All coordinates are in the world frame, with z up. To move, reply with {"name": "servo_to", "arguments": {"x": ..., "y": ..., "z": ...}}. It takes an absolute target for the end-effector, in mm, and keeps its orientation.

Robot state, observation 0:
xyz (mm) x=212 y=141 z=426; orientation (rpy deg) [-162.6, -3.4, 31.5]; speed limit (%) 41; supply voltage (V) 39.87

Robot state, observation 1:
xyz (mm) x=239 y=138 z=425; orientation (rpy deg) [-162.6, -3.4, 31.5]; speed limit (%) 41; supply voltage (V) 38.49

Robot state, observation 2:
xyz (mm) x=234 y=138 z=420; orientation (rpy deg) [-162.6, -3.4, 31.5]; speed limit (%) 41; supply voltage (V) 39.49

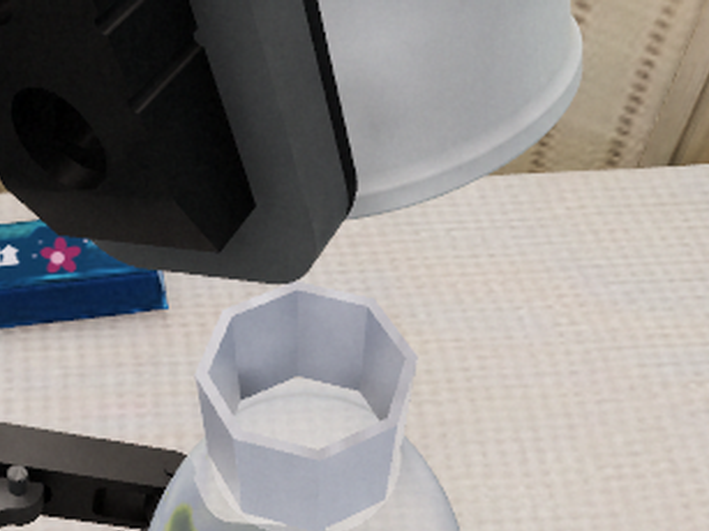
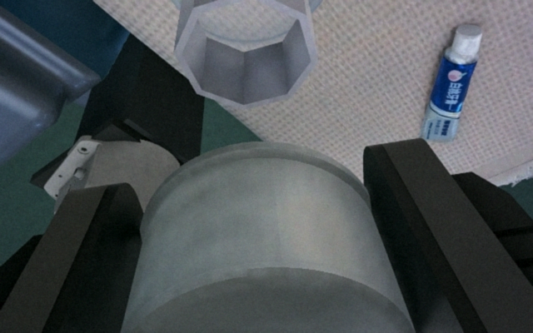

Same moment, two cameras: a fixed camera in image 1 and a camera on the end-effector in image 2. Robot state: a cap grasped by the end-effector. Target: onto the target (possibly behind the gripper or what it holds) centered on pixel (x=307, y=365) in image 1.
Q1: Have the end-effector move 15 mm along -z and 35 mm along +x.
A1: {"name": "servo_to", "arguments": {"x": 269, "y": 138, "z": 405}}

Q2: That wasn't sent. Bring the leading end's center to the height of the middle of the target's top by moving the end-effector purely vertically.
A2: {"name": "servo_to", "arguments": {"x": 234, "y": 138, "z": 384}}
